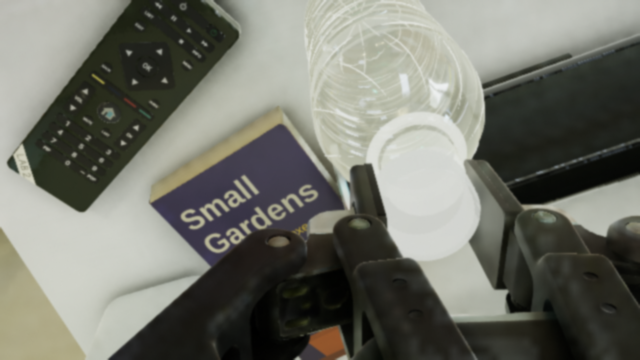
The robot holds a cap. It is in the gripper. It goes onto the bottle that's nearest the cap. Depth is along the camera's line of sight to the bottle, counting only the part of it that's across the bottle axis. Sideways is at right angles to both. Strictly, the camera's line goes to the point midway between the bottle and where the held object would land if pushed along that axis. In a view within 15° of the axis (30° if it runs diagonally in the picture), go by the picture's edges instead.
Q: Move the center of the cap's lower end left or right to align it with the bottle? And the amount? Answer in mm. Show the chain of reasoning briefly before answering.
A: Leading end at (419, 195), bottle at (426, 182)
Gap along the axis ≈ 3.9 mm
Pushed straight on, it lands at (417, 189)
Its miss has a component of 10.9 px left
Scale that way ≈ 3.42 px/mm
Offset = 10.9 / 3.42 = 3.2 mm
Final answer: 3.2 mm right
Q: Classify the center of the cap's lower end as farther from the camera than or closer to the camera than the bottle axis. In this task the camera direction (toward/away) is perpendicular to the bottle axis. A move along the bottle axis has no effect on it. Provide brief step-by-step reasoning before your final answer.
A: Leading end at (419, 195), bottle at (426, 182)
Gap along the axis ≈ 3.9 mm
Pushed straight on, it lands at (417, 189)
Its miss has a component of 2.8 px farther from the camera
Scale that way ≈ 2.82 px/mm
Offset = 2.8 / 2.82 = 1.0 mm
Final answer: farther
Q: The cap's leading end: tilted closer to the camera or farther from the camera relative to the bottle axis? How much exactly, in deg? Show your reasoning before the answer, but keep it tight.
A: If it were straight, the cap would be seen about 34° from end-on
It's seen about 27° from end-on
Its rear end leans 34 - 27 = 7° closer to the camera, so its leading end points farther from the camera
Final answer: 7° farther
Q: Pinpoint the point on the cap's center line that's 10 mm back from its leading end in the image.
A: (426, 211)
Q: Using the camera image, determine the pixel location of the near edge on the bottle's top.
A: (413, 149)
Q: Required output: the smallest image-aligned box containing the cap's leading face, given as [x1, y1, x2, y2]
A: [370, 149, 469, 239]
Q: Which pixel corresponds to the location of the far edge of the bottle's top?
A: (438, 213)
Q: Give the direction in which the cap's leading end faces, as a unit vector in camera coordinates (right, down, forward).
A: [-0.02, -0.40, 0.92]
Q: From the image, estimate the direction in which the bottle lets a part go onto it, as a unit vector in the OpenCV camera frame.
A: [-0.05, -0.51, 0.86]
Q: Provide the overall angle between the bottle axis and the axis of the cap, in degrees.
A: 7
